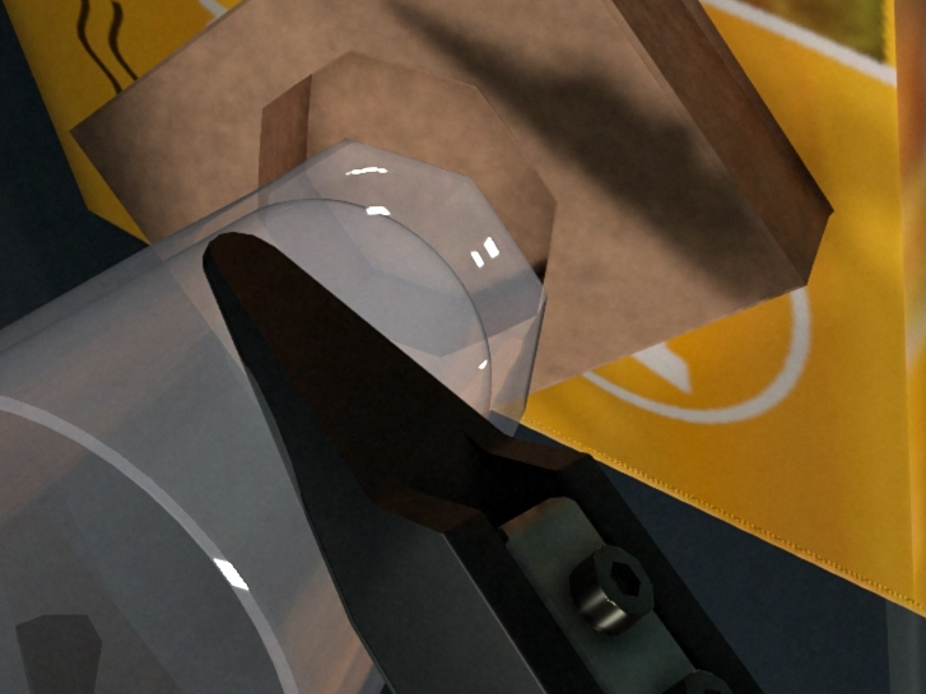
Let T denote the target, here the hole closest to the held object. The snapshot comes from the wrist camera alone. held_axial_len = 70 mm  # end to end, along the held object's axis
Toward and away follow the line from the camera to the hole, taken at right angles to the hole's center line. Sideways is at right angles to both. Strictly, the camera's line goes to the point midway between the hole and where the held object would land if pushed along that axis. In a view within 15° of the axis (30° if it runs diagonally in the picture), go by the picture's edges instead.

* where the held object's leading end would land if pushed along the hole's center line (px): (433, 246)
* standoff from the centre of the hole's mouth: 11.6 mm
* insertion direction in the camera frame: [0.43, -0.38, 0.82]
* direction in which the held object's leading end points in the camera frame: [0.42, -0.30, 0.85]
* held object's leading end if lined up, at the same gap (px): (358, 250)
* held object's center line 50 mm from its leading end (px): (175, 522)
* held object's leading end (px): (396, 289)
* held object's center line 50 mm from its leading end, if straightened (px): (173, 554)

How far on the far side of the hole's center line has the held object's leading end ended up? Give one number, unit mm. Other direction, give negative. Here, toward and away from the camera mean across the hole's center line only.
0.5

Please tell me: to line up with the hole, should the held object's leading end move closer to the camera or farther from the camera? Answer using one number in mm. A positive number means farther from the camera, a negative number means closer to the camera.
-0.5

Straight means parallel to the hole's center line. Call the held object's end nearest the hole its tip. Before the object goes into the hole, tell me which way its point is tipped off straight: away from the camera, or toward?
Away

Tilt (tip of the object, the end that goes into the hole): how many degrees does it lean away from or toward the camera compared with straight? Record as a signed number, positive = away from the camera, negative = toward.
4°
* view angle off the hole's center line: 39°
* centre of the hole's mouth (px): (396, 209)
